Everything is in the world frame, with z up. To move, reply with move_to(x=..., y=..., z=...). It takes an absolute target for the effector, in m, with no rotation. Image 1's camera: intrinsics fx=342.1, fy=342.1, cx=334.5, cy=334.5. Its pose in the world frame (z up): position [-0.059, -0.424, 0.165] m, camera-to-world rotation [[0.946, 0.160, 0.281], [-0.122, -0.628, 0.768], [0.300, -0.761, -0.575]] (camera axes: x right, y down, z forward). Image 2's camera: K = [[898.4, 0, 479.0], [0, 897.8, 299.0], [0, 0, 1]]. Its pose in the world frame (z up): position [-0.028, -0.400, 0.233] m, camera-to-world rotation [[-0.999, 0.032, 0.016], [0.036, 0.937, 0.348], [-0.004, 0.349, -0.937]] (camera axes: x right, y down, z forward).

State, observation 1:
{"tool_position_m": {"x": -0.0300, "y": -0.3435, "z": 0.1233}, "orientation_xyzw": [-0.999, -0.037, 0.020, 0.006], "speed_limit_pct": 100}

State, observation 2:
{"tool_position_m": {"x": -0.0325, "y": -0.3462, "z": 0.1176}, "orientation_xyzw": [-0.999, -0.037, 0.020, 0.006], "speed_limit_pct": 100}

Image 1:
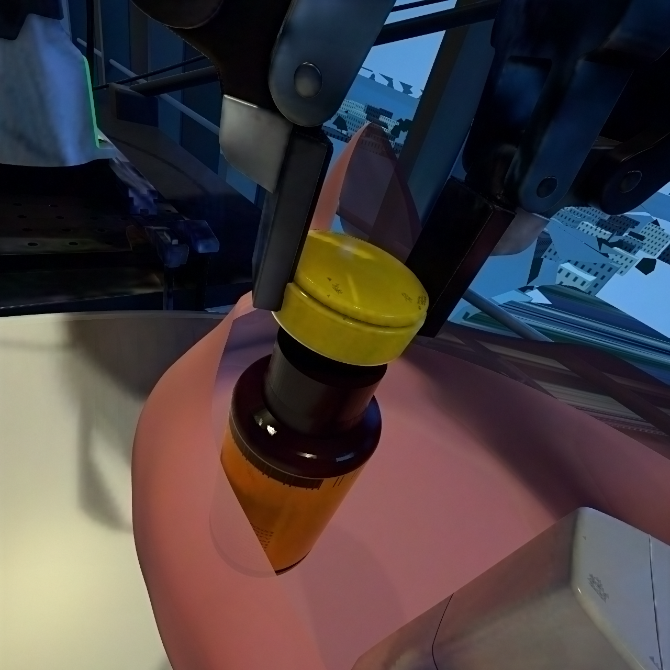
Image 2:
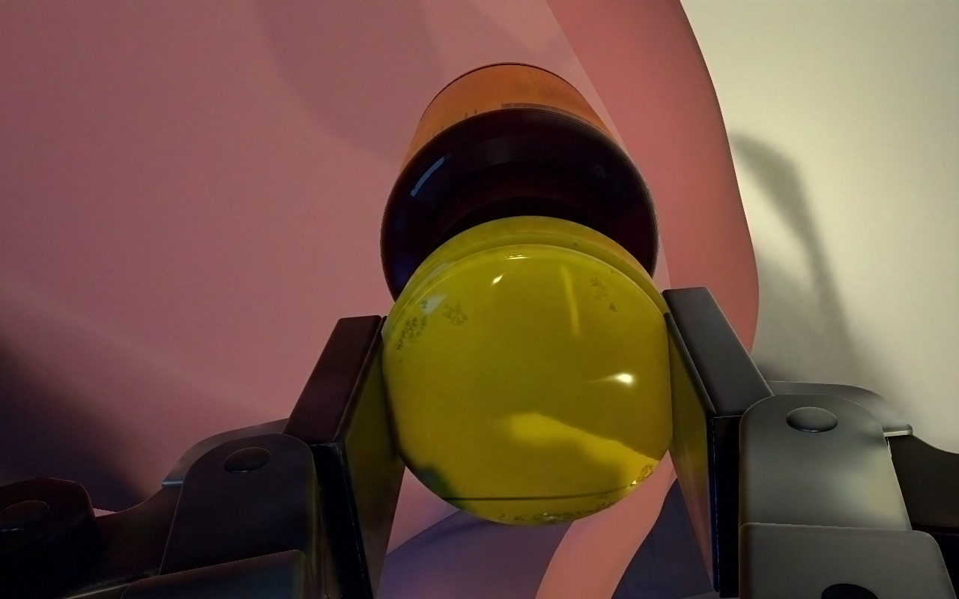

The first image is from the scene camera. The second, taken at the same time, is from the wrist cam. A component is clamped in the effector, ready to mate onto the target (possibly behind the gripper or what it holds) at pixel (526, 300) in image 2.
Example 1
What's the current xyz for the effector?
{"x": -0.0325, "y": -0.3462, "z": 0.1176}
